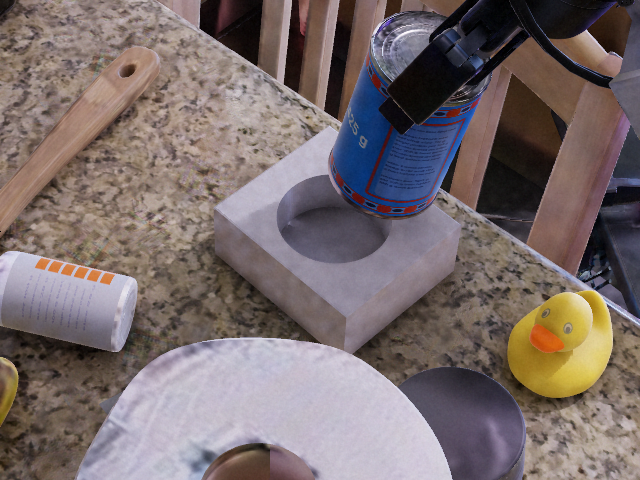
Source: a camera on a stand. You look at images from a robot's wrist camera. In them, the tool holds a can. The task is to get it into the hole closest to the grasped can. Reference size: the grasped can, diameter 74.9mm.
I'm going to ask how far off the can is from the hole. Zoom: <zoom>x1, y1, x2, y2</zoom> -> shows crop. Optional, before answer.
<zoom>170, 70, 490, 390</zoom>
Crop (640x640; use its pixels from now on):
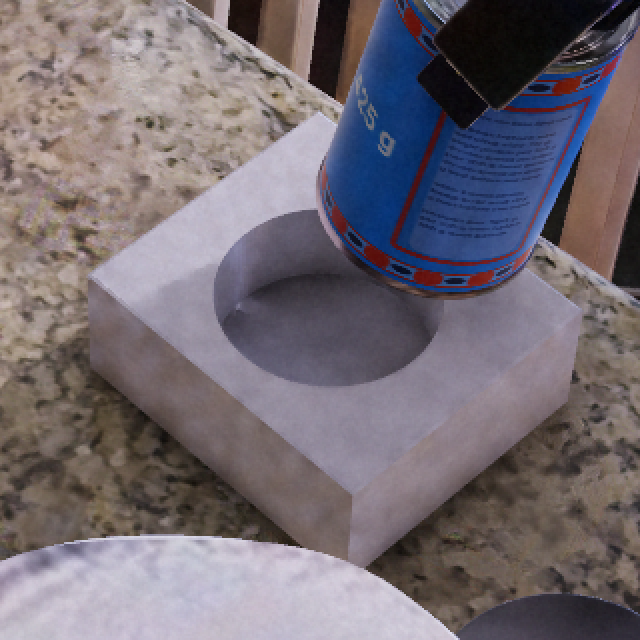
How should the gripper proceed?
Tilt the can's top 11 deg to the left, pivoting on its lower end. Shift the can 29.8 mm to the left and 14.9 mm nearer to the camera. Then guide it straight in.
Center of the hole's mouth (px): (328, 295)
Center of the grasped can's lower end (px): (427, 208)
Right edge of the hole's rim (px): (443, 305)
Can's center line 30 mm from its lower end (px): (451, 149)
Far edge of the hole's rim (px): (336, 209)
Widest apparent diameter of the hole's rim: 231 px
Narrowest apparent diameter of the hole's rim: 177 px
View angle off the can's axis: 43 deg
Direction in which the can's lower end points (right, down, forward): [-0.22, 0.59, 0.78]
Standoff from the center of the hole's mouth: 30.3 mm
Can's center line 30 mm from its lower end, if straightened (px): (433, 146)
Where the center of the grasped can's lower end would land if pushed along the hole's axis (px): (420, 268)
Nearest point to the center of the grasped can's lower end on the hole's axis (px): (332, 235)
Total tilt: 11 deg
